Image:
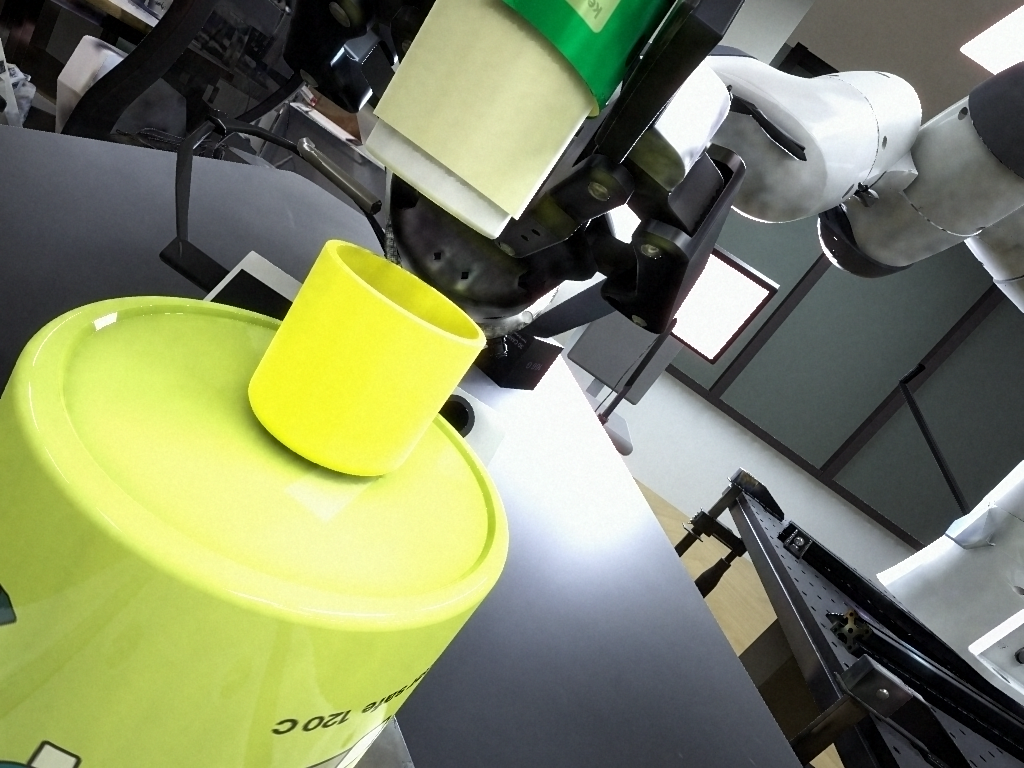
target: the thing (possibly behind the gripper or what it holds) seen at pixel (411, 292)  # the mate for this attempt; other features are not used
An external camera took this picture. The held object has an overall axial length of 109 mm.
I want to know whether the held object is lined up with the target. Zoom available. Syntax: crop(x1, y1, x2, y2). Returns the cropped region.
crop(100, 0, 650, 550)
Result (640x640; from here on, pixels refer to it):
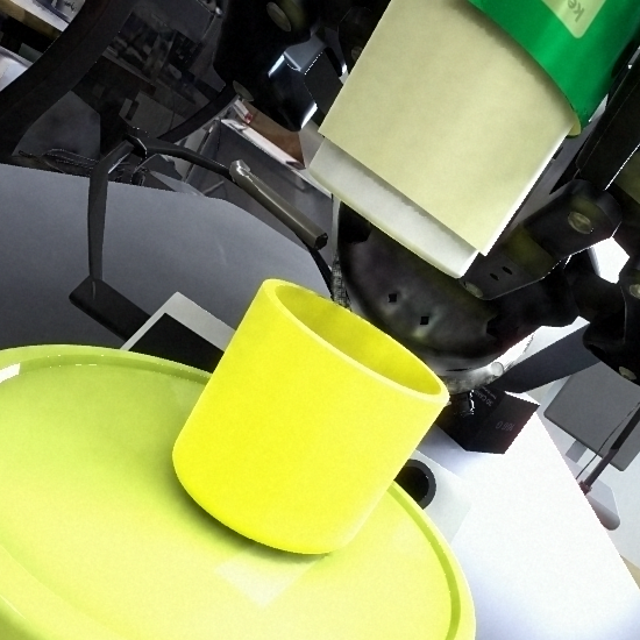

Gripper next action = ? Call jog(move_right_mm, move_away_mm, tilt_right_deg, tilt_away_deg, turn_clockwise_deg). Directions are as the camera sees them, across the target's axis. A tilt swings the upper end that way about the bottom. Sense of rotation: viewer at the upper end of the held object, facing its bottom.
jog(5.2, -0.7, -1, 0, 0)
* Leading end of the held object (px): (386, 228)
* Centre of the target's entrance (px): (362, 339)
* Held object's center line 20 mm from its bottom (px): (467, 96)
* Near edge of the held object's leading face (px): (381, 230)
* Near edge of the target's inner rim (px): (353, 360)
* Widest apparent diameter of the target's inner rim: 195 px
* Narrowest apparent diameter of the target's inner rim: 38 px
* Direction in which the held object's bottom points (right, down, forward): [-0.57, 0.78, 0.24]
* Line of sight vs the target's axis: 79 deg

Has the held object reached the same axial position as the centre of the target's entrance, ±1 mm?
No
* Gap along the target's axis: 1.5 cm
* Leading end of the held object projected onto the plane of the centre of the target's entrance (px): (331, 319)
